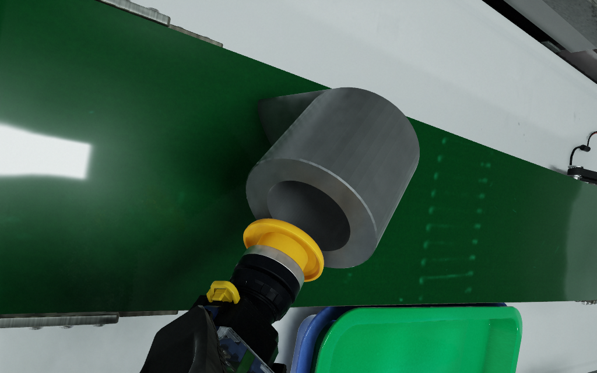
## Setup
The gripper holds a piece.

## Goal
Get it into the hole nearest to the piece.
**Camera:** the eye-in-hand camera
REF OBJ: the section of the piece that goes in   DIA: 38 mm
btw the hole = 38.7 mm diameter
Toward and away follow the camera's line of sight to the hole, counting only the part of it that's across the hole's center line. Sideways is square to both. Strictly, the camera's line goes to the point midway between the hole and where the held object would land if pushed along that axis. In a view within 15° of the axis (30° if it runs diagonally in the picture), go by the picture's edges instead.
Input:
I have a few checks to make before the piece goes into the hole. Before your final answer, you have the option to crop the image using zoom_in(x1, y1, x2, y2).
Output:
zoom_in(190, 93, 470, 373)
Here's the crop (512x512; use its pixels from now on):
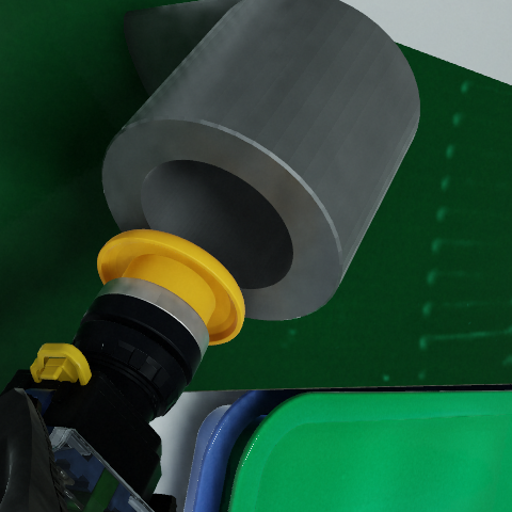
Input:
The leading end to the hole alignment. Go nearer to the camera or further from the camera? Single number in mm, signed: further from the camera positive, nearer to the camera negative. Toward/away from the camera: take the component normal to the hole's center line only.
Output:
-19
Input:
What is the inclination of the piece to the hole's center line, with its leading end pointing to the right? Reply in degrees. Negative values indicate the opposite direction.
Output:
-5
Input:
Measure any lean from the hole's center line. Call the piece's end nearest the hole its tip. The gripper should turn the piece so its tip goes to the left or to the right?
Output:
So the tip goes to the right.
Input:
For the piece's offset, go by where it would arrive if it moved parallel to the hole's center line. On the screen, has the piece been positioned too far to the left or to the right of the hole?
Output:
It has been positioned too far to the left.
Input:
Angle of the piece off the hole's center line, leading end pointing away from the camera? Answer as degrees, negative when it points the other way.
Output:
0
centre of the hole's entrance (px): [214, 227]
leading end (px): [177, 276]
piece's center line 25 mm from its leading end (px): [130, 360]
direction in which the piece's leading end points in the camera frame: [0.39, -0.67, 0.63]
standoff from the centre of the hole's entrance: 5 mm
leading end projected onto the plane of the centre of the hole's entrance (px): [186, 263]
